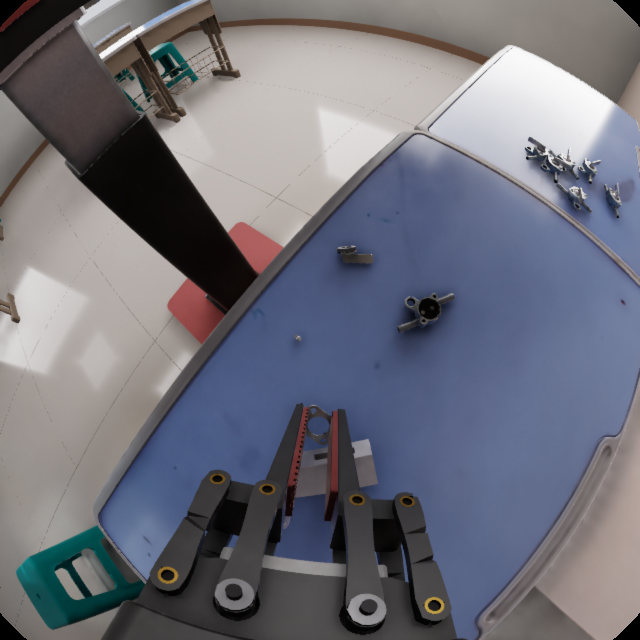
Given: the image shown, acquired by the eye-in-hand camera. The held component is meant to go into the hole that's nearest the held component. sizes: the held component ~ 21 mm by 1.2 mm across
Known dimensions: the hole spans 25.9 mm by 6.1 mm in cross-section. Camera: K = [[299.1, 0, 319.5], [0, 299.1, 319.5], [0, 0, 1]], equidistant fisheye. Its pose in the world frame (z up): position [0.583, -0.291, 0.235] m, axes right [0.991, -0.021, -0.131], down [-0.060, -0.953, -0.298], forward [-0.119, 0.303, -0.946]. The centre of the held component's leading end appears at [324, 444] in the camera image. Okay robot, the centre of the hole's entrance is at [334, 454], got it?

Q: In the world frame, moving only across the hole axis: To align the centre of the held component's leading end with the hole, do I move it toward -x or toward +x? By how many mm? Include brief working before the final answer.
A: Move to the right ≈ 4.0 mm, along [0.96, 0.25, -0.13]
Move further from the camera ≈ -10.2 mm, along [-0.23, 0.46, -0.86]
x: 4.0 × 0.96 + -10.2 × -0.23 = 6.2 mm
Final answer: +x, 6.2 mm
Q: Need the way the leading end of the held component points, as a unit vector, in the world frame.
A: [0.18, -0.85, -0.49]
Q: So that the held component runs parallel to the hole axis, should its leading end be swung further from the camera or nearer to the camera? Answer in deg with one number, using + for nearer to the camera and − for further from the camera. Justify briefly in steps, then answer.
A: If it were straight, the held component would be seen about 56° from end-on
It's seen about 56° from end-on
Its rear end leans 56 - 56 = 0°
Final answer: 0
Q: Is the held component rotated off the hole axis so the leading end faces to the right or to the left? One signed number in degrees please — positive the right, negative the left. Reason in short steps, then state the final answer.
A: Leading end at [324, 444]
30 mm back along its center line: [312, 405]
If it were straight, that would be at [313, 405]
The difference has a component of 1.2 px to the left
At about 1.66 px/mm, that's 1.2 / 1.66 = 0.7 mm
Its rear end leans asin(0.7 / 30) = 1° that way, so its leading end points to the right
Final answer: 1
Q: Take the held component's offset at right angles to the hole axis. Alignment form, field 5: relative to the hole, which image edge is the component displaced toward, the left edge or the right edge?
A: Left edge
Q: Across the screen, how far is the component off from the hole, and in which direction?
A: 4.0 mm to the left
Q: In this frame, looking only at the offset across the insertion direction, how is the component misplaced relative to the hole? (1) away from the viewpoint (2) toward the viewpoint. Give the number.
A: 1
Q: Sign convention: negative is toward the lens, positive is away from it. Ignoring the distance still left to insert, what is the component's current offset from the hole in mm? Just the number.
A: 10.2
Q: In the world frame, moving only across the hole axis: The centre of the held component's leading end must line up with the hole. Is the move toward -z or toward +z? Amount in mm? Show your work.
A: Move to the right ≈ 4.0 mm, along [0.96, 0.25, -0.13]
Move further from the camera ≈ -10.2 mm, along [-0.23, 0.46, -0.86]
z: 4.0 × -0.13 + -10.2 × -0.86 = 8.3 mm
Final answer: +z, 8.3 mm
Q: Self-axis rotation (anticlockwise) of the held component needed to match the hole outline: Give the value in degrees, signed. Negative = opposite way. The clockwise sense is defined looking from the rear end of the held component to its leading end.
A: 2
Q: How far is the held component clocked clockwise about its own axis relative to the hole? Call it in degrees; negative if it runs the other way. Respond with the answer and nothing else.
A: 2
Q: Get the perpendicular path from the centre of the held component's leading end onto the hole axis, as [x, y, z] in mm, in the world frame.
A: [6.3, -3.6, 8.2]
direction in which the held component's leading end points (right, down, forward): [0.26, 0.95, 0.18]
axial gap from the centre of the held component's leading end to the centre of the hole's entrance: 1.9 mm
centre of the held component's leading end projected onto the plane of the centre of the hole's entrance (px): [325, 446]
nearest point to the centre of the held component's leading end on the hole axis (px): [333, 451]
